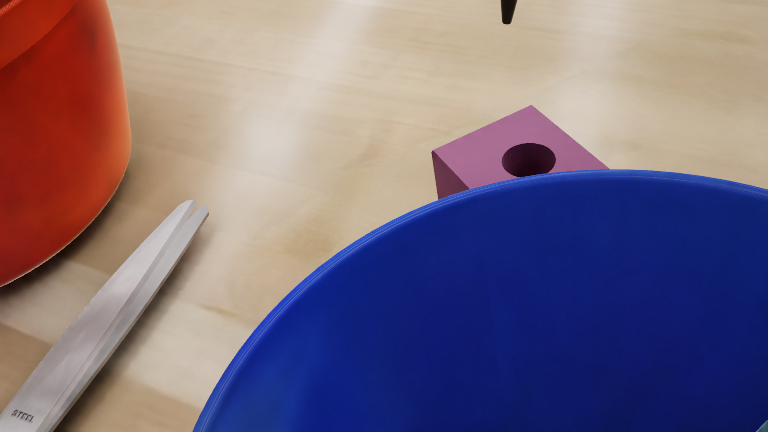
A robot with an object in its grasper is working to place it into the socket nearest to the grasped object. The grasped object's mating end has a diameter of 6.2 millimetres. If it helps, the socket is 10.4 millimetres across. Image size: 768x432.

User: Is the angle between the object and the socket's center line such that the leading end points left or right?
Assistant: left
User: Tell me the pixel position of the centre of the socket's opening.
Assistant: [528, 160]
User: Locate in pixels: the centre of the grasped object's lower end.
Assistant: [506, 21]
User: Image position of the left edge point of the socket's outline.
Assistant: [501, 161]
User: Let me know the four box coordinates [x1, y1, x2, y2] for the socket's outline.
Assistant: [501, 143, 555, 178]
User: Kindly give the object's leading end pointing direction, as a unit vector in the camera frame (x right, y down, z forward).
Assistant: [0.04, 0.66, 0.75]
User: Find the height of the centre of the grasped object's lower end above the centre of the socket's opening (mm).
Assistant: 31.0
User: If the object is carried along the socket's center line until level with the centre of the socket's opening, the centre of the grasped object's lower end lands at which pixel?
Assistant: [513, 160]
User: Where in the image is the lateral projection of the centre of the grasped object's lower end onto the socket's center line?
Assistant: [524, 20]
